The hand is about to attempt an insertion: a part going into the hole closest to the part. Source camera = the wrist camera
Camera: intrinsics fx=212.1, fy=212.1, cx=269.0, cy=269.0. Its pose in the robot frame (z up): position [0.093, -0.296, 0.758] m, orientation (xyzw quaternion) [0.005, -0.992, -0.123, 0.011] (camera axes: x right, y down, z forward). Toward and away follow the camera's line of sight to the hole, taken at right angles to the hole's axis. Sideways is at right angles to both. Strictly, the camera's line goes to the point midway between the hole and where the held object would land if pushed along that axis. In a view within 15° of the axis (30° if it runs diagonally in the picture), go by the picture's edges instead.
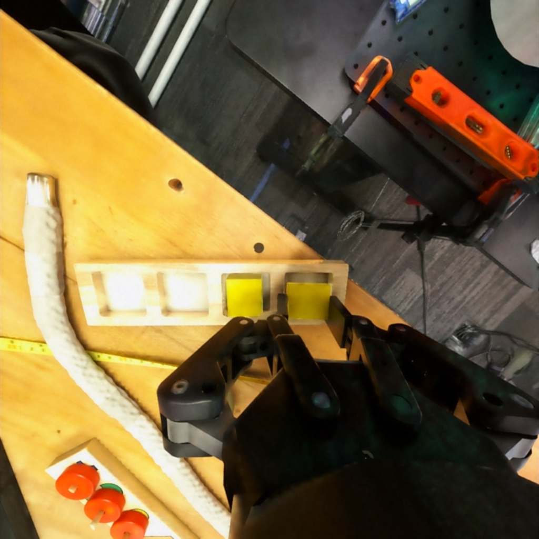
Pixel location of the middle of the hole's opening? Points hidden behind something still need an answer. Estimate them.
(307, 294)
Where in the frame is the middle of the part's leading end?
(305, 299)
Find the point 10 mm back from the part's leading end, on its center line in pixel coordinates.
(308, 301)
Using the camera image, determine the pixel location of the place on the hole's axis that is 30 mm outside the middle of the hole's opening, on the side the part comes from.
(316, 310)
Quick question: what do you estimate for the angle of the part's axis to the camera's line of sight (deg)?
15.5
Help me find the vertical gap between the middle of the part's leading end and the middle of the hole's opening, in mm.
5.9
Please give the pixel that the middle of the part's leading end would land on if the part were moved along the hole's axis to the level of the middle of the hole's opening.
(304, 296)
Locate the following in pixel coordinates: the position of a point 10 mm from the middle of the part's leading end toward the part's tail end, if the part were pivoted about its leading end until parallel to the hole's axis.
(308, 304)
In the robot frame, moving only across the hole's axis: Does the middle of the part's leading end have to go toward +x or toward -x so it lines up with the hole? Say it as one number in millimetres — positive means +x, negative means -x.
-2.6
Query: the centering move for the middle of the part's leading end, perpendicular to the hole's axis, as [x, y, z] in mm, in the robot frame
[-2.6, -1.1, 0.0]
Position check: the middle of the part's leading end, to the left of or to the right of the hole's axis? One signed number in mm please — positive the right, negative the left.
-2.8
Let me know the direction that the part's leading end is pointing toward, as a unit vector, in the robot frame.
[-0.02, 0.17, -0.99]
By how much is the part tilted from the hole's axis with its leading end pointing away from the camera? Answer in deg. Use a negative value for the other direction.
+9.3
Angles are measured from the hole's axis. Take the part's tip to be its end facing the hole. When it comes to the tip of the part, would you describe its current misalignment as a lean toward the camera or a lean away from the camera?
Away
